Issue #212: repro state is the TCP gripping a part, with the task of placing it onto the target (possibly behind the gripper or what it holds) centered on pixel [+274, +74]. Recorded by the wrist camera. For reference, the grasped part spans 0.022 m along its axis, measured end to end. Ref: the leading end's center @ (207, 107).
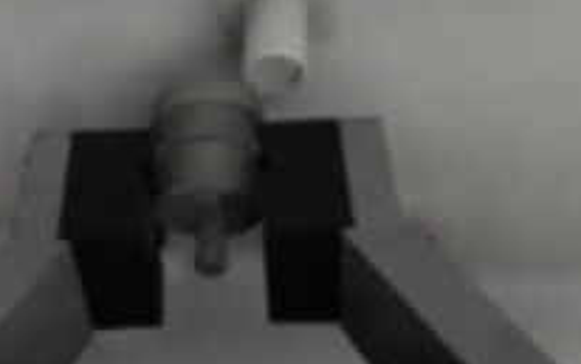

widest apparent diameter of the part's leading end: 113 px
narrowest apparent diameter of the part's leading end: 64 px
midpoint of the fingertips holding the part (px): (208, 149)
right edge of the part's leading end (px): (264, 107)
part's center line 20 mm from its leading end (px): (210, 253)
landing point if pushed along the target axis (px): (210, 85)
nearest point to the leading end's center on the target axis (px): (273, 95)
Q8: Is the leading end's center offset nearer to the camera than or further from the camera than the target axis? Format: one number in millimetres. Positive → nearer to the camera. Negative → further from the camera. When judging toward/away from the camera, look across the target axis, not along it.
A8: -3.3
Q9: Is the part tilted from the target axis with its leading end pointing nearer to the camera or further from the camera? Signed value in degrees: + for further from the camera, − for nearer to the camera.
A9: -8
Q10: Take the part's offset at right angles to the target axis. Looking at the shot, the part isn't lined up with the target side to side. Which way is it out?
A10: Left
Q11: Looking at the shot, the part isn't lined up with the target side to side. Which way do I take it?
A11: Right
